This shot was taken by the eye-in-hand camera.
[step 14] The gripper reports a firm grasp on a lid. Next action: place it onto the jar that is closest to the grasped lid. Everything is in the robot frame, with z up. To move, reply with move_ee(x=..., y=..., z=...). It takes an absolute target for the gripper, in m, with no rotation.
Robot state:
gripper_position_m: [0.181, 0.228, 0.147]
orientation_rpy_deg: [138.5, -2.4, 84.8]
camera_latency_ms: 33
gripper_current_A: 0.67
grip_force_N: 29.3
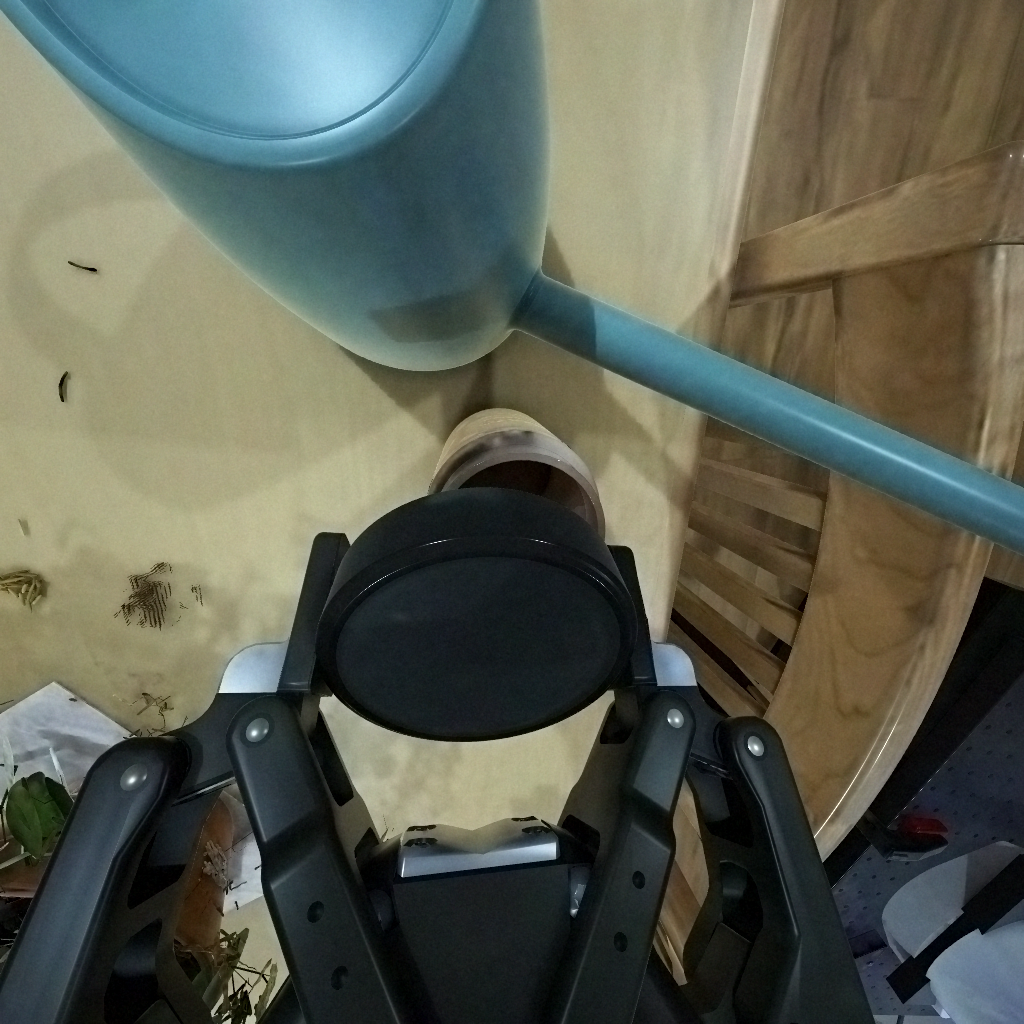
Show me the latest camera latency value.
33 ms
